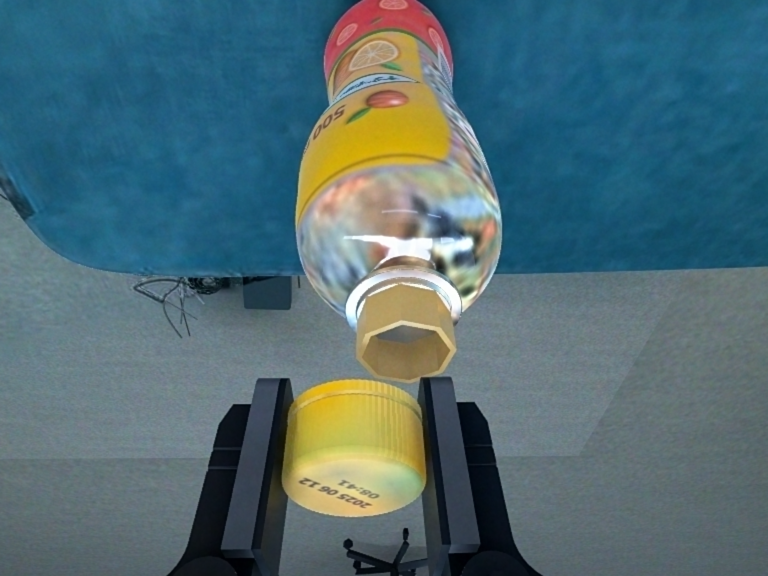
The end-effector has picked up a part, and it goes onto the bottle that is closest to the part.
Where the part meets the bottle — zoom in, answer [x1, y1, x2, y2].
[200, 216, 560, 576]
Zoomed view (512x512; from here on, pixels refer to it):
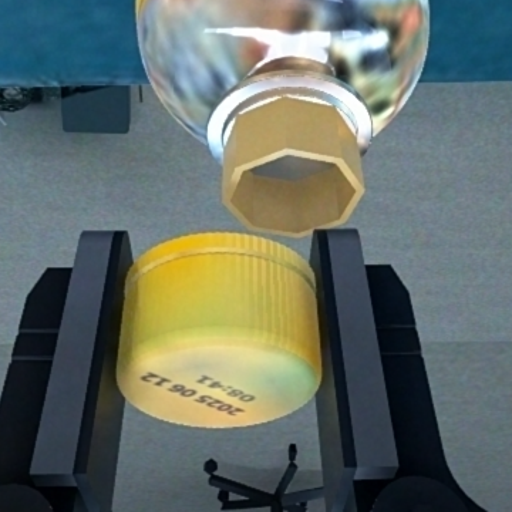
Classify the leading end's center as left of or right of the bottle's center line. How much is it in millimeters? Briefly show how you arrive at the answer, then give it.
Leading end at (221, 287), bottle at (293, 196)
Gap along the axis ≈ 17.0 mm
Pushed straight on, it lands at (224, 204)
Its miss has a component of 69.1 px left
Scale that way ≈ 5.58 px/mm
Offset = 69.1 / 5.58 = 12.4 mm
Answer: 12.4 mm left
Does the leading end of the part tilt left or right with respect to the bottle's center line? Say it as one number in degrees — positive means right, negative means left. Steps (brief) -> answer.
Leading end at (221, 287)
10 mm back along its center line: (220, 345)
If it were straight, that would be at (219, 345)
The difference has a component of 0.8 px right
At about 6.58 px/mm, that's 0.8 / 6.58 = 0.1 mm
Its rear end leans asin(0.1 / 10) = 1° that way, so its leading end points left
Answer: -1
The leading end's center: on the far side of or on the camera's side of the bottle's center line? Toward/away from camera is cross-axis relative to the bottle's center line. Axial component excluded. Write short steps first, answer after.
Leading end at (221, 287), bottle at (293, 196)
Gap along the axis ≈ 17.0 mm
Pushed straight on, it lands at (224, 204)
Its miss has a component of 6.8 px away from the camera
Scale that way ≈ 3.48 px/mm
Offset = 6.8 / 3.48 = 2.0 mm
Answer: far side
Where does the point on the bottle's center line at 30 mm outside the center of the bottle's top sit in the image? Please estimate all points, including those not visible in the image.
(302, 357)
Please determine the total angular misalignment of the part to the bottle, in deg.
1
